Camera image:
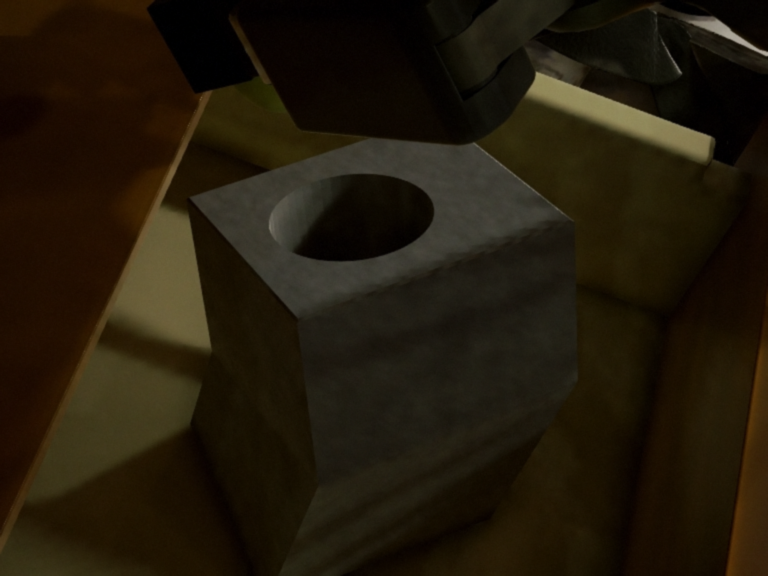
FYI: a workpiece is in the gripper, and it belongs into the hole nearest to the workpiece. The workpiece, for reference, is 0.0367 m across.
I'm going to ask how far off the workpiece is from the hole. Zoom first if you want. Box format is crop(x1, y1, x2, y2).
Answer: crop(50, 0, 510, 460)
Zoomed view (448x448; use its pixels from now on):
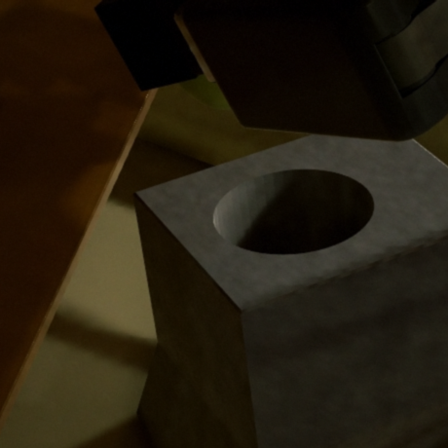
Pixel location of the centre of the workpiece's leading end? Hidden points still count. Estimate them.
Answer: (228, 105)
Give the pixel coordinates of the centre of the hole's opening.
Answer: (293, 210)
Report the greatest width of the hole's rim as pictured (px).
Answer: 162
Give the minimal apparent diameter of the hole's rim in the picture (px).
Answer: 84
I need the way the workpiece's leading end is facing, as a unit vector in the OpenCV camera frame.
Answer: [0.08, 0.82, 0.57]
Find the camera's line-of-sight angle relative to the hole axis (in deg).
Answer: 58.6
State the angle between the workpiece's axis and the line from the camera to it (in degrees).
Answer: 62.0
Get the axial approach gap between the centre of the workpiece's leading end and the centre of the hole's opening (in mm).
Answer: 26.4
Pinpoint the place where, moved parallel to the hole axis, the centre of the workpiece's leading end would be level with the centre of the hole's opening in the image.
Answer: (240, 200)
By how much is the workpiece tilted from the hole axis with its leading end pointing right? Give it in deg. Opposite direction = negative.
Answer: +0.2
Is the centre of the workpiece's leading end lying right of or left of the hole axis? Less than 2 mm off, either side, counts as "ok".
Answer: left
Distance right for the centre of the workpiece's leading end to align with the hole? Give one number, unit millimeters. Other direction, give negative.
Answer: +12.7
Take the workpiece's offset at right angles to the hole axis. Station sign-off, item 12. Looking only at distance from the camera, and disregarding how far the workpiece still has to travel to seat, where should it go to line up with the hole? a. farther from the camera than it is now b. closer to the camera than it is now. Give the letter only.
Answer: b
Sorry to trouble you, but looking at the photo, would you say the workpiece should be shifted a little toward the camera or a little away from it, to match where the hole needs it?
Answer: toward
